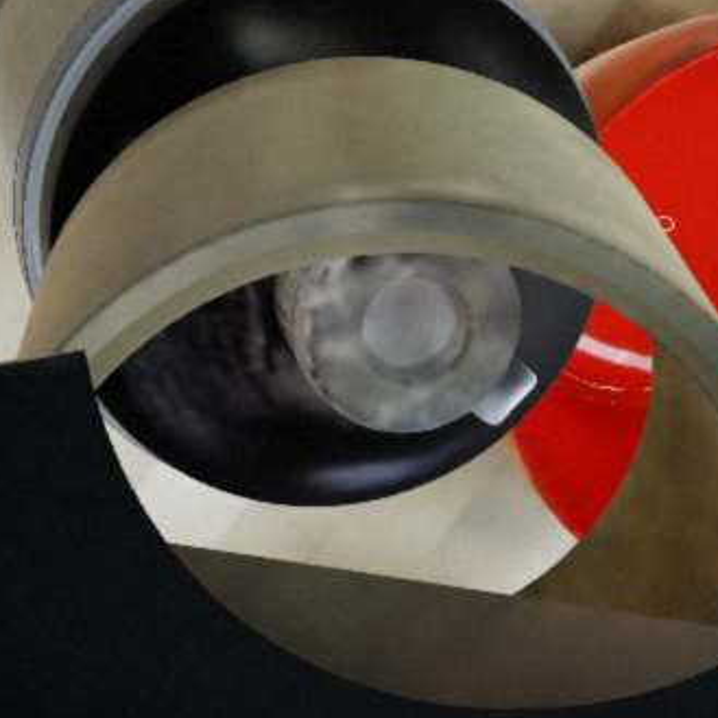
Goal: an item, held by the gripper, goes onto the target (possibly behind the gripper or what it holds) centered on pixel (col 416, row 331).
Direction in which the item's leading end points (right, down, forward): [-0.11, -0.40, 0.91]
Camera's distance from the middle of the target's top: 19.6 cm
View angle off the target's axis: 25°
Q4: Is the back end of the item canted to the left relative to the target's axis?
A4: Yes
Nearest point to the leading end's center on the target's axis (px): (446, 366)
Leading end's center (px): (364, 383)
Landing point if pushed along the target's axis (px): (338, 346)
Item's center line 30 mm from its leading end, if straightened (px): (454, 506)
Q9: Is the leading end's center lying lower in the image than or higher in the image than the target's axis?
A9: Lower
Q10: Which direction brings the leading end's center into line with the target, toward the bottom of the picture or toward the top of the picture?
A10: Up
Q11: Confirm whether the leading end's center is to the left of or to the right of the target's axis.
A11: Left
